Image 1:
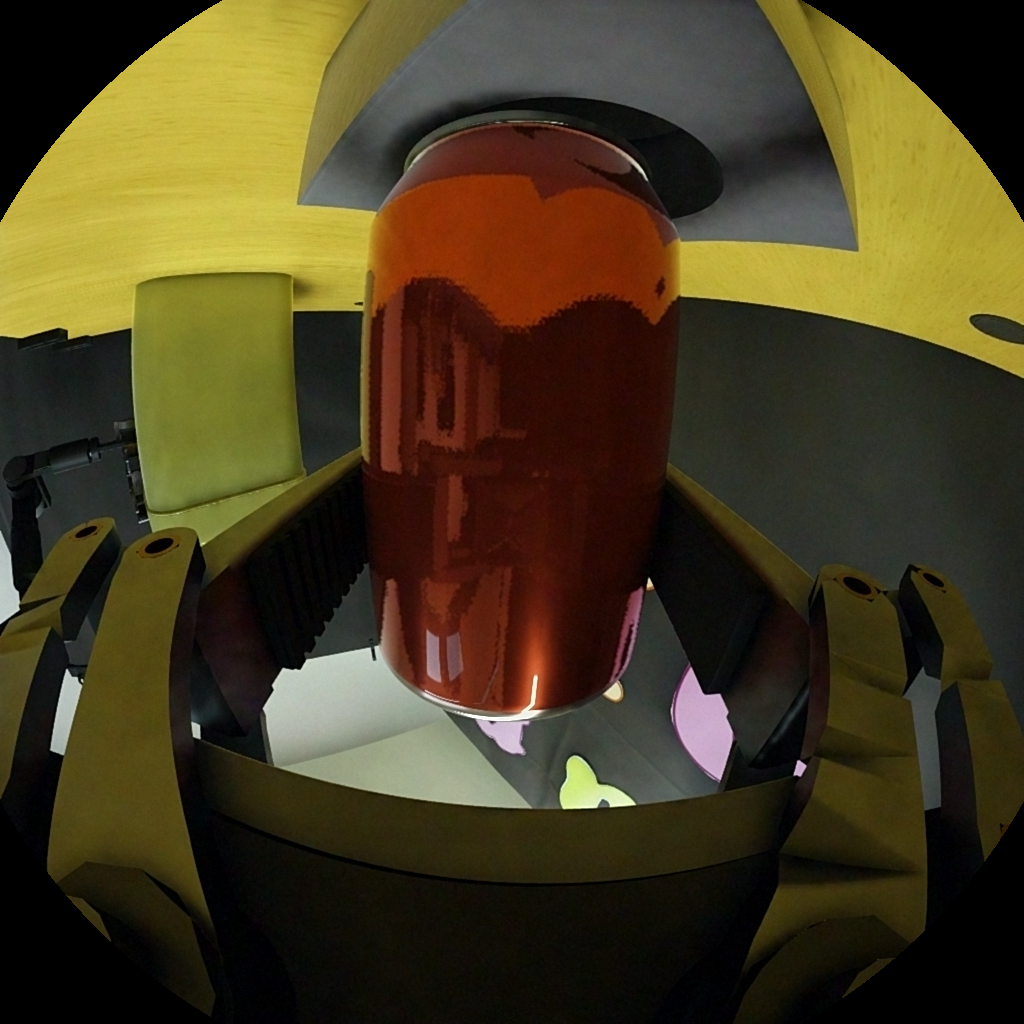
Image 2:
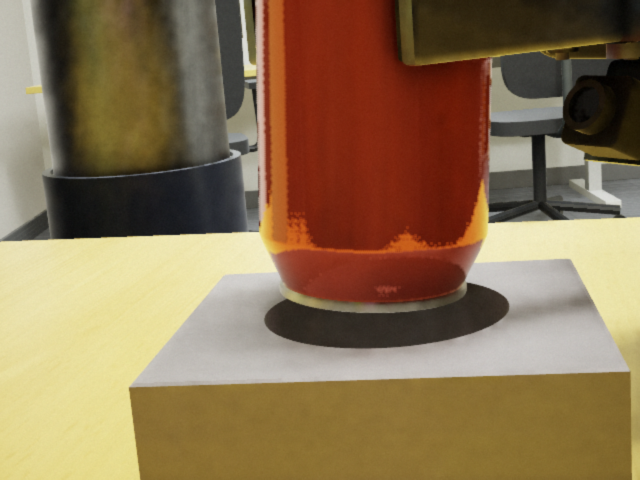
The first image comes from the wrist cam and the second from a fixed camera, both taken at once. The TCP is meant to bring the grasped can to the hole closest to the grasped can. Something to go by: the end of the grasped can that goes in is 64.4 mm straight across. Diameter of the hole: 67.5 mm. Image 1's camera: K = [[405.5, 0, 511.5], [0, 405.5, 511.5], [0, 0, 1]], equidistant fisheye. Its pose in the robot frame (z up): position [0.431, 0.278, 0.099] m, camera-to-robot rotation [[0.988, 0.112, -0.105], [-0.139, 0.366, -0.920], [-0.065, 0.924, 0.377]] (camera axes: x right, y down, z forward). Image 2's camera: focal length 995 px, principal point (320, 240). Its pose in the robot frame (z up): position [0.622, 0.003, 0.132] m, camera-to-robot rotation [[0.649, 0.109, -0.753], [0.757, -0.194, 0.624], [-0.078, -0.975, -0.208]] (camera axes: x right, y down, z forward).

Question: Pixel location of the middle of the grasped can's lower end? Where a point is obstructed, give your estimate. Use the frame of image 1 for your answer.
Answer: (528, 178)
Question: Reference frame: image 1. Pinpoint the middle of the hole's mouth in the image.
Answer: (574, 177)
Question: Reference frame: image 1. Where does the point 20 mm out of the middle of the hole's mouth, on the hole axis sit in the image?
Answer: (569, 253)
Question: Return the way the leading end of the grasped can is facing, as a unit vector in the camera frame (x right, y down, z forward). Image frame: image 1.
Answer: [0.05, -0.95, -0.31]
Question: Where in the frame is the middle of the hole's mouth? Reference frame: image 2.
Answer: (385, 309)
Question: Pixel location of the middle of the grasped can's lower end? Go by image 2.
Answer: (372, 289)
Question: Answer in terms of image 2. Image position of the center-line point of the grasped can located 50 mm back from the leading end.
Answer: (372, 114)
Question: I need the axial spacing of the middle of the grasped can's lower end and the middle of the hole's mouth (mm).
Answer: 3.0 mm
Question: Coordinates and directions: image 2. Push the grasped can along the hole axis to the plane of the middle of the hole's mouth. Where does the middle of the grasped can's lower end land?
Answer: (373, 299)
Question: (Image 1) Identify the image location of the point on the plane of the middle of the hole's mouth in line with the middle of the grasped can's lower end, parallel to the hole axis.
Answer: (528, 167)
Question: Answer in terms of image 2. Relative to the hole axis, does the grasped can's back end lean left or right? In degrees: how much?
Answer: right, 4°
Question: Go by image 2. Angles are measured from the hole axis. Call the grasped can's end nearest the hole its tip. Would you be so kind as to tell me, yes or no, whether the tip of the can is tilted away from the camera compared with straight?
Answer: No
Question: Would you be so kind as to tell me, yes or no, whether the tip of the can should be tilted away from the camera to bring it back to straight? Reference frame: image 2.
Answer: Yes
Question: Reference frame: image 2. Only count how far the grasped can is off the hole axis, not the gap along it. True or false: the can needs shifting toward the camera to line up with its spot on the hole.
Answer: True
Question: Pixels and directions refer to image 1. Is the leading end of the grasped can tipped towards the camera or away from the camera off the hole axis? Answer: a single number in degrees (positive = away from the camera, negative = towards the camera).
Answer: 4
